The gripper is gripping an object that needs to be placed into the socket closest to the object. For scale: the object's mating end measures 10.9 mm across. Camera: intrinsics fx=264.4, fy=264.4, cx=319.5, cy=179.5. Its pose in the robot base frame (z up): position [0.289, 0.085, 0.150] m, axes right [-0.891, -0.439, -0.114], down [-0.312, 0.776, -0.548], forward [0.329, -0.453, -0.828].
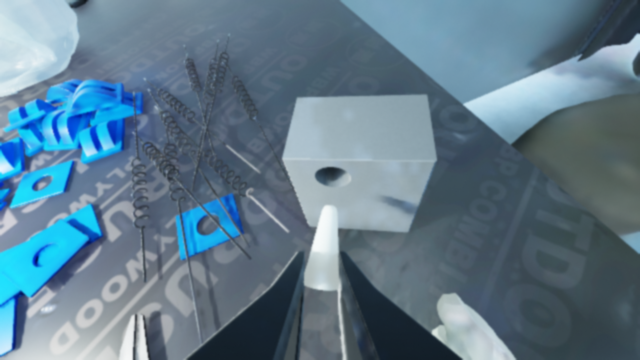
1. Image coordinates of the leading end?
[330, 205]
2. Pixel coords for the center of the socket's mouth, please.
[332, 177]
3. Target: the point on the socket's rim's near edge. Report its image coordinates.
[334, 167]
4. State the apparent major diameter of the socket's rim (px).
36 px
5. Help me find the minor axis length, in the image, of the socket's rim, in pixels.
20 px
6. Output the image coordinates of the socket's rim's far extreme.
[331, 187]
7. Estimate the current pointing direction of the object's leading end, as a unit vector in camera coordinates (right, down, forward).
[0.13, -0.98, 0.18]
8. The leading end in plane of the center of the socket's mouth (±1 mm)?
No
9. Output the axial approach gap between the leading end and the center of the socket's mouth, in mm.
12.7 mm
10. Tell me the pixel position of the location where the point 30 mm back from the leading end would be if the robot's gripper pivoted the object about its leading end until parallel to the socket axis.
[322, 276]
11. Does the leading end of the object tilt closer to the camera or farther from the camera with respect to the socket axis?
Closer
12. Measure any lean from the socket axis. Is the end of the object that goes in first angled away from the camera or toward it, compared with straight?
toward
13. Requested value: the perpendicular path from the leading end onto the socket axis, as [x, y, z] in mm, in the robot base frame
[-0.1, 0.0, 2.5]
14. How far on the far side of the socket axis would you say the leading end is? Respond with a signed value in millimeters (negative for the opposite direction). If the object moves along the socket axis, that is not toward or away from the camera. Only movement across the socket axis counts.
2.5
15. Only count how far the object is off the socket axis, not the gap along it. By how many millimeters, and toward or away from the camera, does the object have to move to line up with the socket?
2.5 mm toward the camera.
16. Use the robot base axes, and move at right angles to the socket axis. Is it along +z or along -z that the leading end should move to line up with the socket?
+z
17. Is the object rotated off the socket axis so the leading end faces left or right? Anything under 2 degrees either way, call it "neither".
neither
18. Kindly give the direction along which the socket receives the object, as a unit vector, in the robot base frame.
[0.33, -0.94, 0.00]
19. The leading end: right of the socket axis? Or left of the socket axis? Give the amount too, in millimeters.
Right, 0.3 mm
